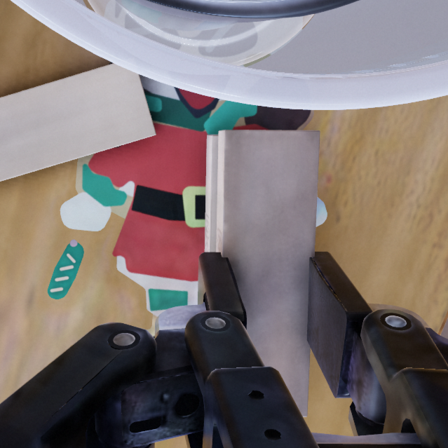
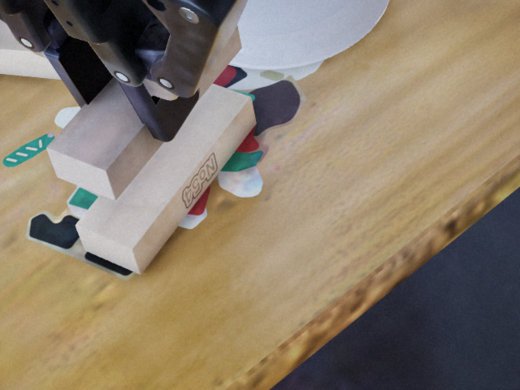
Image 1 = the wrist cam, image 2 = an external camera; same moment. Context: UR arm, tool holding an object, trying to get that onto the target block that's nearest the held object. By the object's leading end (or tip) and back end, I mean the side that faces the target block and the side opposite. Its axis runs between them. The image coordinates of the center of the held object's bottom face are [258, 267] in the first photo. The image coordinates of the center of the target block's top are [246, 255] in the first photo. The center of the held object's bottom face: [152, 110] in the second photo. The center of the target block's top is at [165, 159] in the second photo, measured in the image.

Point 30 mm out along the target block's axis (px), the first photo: [266, 278]
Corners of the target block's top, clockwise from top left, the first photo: [211, 134], [290, 134], [280, 368], [205, 368]
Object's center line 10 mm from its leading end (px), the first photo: [264, 275]
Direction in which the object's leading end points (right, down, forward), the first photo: [-0.01, -0.15, 0.99]
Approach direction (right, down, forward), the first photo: [-0.02, -0.17, 0.98]
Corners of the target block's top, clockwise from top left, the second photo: [195, 76], [252, 96], [132, 251], [73, 225]
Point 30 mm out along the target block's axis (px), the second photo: [148, 99]
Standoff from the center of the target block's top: 22.9 mm
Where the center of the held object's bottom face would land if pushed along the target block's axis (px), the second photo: [165, 155]
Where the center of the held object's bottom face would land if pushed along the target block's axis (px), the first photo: [244, 251]
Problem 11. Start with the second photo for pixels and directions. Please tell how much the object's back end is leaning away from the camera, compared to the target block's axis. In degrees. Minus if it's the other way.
1
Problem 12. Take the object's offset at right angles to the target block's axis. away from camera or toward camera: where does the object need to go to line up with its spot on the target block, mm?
toward camera, 1.6 mm
